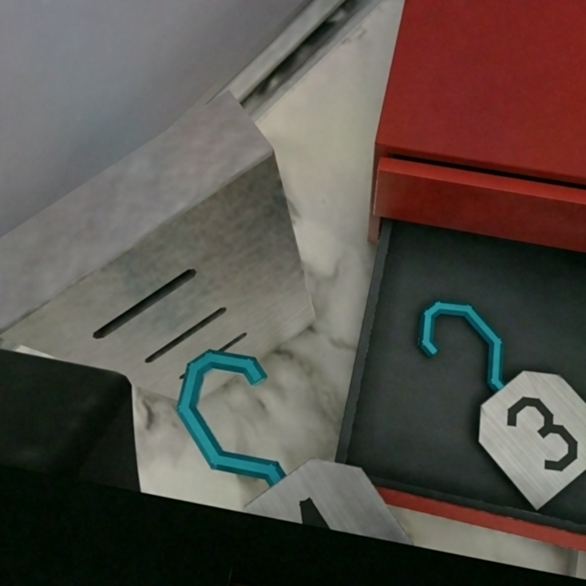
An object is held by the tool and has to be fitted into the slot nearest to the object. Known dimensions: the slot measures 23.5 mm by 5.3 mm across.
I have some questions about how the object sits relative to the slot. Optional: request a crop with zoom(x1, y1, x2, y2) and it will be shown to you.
zoom(110, 226, 470, 586)
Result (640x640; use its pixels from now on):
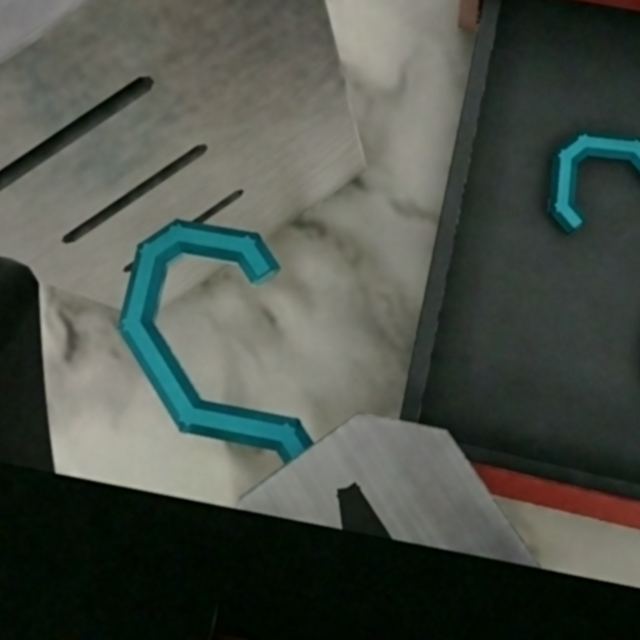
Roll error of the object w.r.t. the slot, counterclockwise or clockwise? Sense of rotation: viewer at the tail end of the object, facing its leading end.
clockwise
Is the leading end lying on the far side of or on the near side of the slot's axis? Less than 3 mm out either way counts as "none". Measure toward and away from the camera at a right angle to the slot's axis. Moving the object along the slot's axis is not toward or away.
none
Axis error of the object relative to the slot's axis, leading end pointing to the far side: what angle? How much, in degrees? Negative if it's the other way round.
+3
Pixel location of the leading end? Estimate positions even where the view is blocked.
(157, 232)
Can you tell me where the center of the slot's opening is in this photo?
(135, 194)
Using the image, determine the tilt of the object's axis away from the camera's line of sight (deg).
72°
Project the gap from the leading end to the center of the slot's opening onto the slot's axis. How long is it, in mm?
5.9 mm
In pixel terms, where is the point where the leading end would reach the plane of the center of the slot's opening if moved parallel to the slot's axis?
(135, 197)
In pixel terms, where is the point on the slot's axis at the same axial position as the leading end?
(157, 229)
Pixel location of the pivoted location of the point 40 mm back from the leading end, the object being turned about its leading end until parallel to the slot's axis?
(321, 487)
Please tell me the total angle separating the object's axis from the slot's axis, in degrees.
3°
